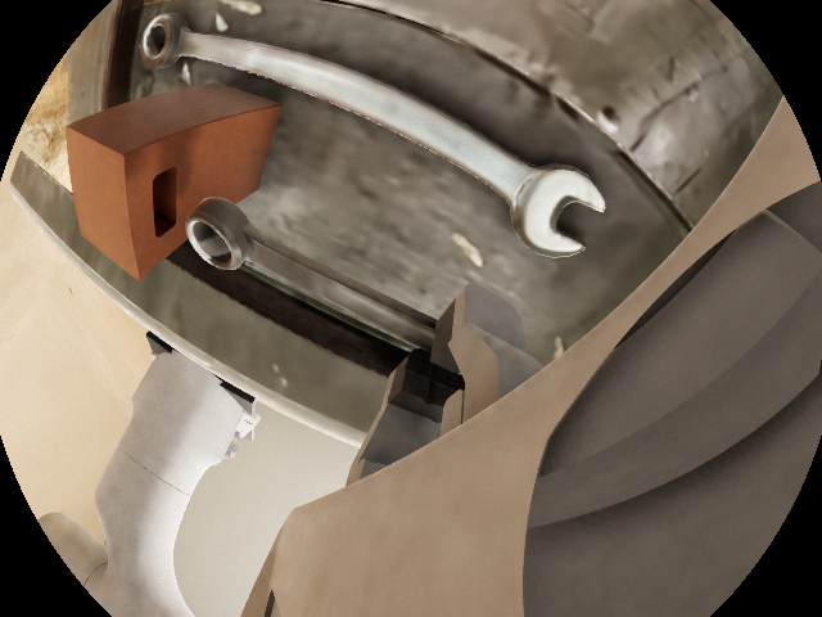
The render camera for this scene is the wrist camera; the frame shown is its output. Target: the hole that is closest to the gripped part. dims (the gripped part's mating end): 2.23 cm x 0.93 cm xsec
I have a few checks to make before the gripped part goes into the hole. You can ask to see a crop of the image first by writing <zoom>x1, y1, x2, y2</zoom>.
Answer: <zoom>100, 130, 410, 440</zoom>
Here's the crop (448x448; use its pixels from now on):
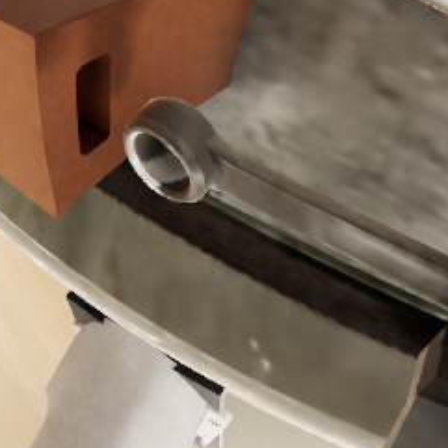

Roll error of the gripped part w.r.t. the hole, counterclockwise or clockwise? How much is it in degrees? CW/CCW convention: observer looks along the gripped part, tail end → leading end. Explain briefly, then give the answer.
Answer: Across its leading end, its midline runs from [120, 145] to [148, 117]
Matched to the hole, that would run from [119, 142] to [148, 121]
So it's rolled about 12° counterclockwise
Answer: 12° counterclockwise

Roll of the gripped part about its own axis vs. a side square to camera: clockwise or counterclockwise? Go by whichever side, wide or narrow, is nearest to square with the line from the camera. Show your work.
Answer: Across its leading end, its midline runs from [120, 145] to [148, 117]
Square to the camera, that would run from [124, 151] to [145, 111]
So it's rolled about 33° clockwise
Answer: clockwise

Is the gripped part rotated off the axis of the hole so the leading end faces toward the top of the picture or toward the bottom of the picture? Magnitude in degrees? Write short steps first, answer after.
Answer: Leading end at [134, 131]
50 mm back along its center line: [336, 236]
If it were straight, that would be at [334, 239]
The difference has a component of 3.4 px toward the top of the picture
At about 5.31 px/mm, that's 3.4 / 5.31 = 0.6 mm
Its tail end leans asin(0.6 / 50) = 1° that way, so its leading end points toward the bottom of the picture
Answer: 1° down

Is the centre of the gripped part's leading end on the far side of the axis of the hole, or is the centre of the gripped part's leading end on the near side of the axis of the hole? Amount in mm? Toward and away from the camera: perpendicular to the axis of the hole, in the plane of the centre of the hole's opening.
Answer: 0.3 mm to the far side

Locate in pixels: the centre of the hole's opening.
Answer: [93, 106]

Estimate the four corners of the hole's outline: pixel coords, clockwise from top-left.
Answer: [75, 69], [111, 50], [110, 137], [80, 159]

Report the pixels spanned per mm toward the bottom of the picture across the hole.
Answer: 4.6

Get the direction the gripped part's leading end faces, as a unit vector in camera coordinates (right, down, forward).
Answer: [-0.88, -0.44, -0.19]

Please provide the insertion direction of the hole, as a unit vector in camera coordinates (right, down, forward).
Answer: [-0.87, -0.45, -0.19]

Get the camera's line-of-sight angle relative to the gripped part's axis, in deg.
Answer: 56

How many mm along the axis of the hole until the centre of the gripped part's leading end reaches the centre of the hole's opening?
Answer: 14.1 mm

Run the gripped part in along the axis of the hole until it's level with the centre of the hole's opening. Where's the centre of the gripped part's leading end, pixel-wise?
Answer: [93, 108]
